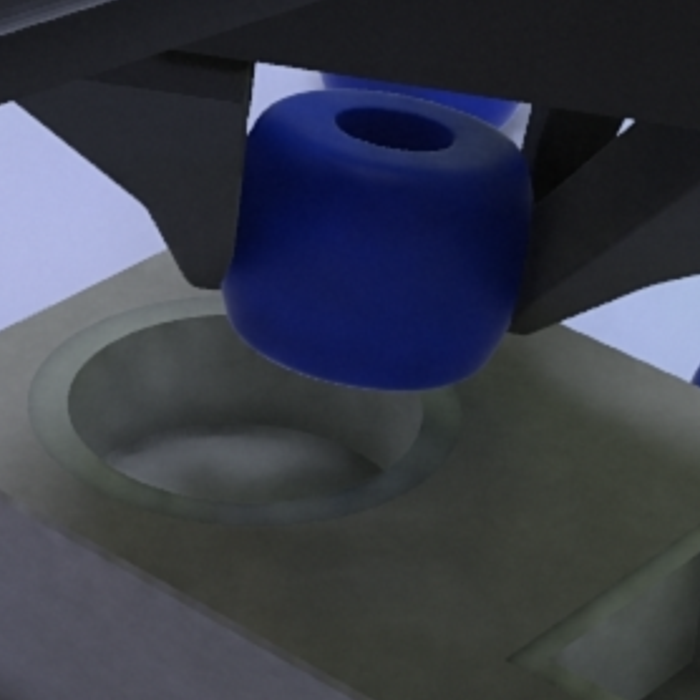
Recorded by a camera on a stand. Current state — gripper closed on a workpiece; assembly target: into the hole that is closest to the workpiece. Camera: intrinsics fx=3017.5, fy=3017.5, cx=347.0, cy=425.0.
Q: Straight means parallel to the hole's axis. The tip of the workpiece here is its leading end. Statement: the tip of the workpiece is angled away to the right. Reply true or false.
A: false

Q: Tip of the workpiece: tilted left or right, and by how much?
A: Left by 6°

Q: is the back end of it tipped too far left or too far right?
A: right

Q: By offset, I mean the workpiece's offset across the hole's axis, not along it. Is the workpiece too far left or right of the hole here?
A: right

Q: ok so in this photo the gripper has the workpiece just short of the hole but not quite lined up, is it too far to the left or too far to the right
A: too far to the right

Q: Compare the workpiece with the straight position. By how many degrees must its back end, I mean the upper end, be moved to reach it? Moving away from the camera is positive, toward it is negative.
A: -8°

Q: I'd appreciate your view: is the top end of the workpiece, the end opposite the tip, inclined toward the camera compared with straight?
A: No

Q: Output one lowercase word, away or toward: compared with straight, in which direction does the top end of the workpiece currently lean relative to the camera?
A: away
